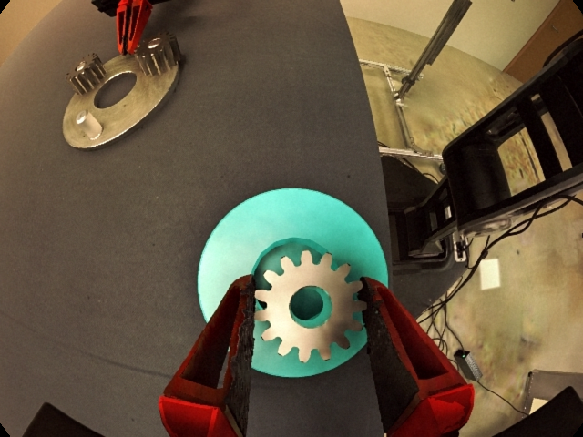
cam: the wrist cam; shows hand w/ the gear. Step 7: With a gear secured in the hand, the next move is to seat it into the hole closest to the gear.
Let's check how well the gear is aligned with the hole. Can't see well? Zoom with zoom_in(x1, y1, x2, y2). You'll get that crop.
zoom_in(200, 220, 410, 430)
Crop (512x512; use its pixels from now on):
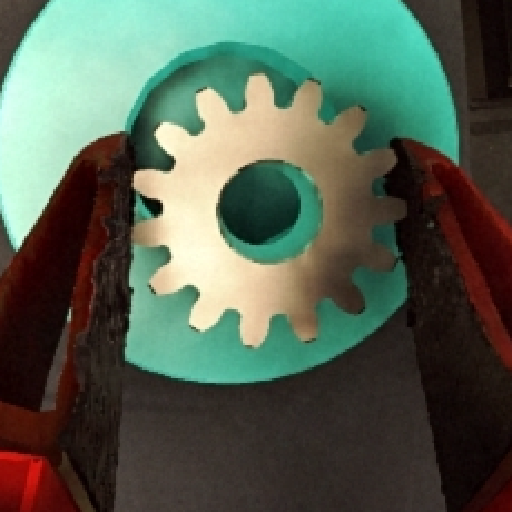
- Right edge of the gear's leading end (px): [370, 201]
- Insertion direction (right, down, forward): [-0.08, 0.28, 0.96]
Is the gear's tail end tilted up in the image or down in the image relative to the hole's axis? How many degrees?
Up, 1°
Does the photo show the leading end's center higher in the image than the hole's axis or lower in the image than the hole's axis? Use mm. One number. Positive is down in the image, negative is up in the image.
+10.9
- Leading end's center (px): [260, 205]
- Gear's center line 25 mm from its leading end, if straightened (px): [283, 215]
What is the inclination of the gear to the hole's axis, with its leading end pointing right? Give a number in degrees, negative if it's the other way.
+5
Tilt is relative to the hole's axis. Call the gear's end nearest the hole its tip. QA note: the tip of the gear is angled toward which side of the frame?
Right
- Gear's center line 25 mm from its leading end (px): [269, 211]
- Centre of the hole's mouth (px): [234, 149]
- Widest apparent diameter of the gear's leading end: 221 px
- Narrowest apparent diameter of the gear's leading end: 216 px
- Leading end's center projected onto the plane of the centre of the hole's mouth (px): [256, 204]
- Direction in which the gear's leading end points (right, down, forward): [0.00, 0.31, 0.95]
